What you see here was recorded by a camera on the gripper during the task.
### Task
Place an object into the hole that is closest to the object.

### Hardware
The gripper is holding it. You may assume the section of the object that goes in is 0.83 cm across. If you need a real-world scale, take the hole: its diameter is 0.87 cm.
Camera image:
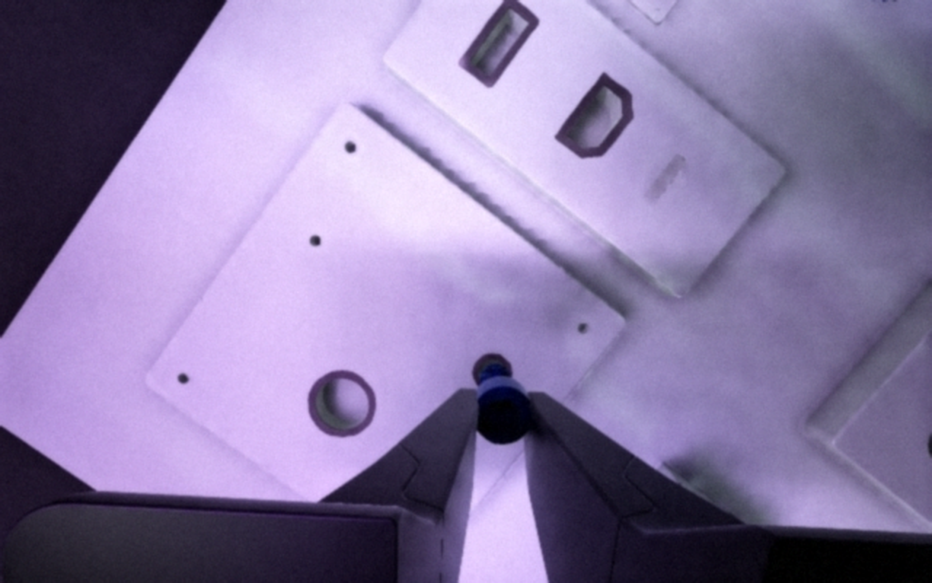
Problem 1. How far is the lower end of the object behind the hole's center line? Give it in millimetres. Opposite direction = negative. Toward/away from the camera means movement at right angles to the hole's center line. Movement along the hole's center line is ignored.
-4.7
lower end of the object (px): (495, 377)
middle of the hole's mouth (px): (492, 373)
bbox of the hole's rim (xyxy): [478, 359, 506, 386]
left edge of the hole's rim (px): (478, 376)
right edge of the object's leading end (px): (510, 374)
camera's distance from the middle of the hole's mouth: 14.9 cm
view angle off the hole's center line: 17°
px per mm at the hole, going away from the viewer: 3.1
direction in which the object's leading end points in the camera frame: [0.01, -0.10, 0.99]
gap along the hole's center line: 20.3 mm
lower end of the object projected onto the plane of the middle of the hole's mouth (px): (491, 358)
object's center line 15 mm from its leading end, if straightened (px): (499, 396)
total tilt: 1°
